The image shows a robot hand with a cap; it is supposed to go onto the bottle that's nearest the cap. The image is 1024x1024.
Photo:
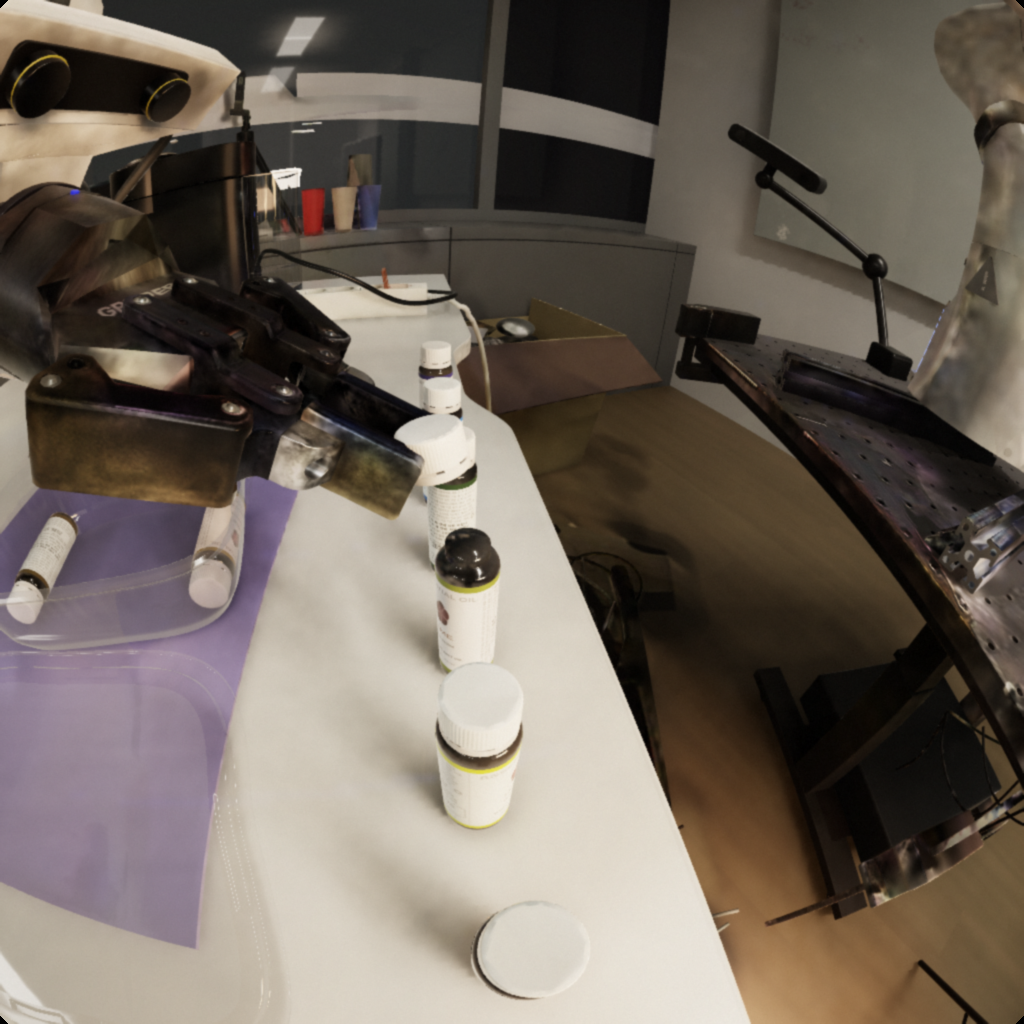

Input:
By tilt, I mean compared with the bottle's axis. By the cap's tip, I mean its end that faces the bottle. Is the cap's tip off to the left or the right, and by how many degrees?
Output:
The right, 12°
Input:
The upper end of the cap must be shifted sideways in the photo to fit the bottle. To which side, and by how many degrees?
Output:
Right, 12°
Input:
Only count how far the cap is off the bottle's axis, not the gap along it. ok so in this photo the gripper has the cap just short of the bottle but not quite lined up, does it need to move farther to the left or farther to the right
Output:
farther to the right
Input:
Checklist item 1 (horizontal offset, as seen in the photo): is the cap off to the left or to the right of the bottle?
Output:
Left
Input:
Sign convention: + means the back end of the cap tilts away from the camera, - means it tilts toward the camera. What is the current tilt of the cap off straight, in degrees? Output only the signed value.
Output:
+3
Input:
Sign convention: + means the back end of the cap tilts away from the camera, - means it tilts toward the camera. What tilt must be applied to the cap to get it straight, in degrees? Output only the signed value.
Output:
-3
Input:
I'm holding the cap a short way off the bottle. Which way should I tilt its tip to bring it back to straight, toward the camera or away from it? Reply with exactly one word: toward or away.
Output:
away
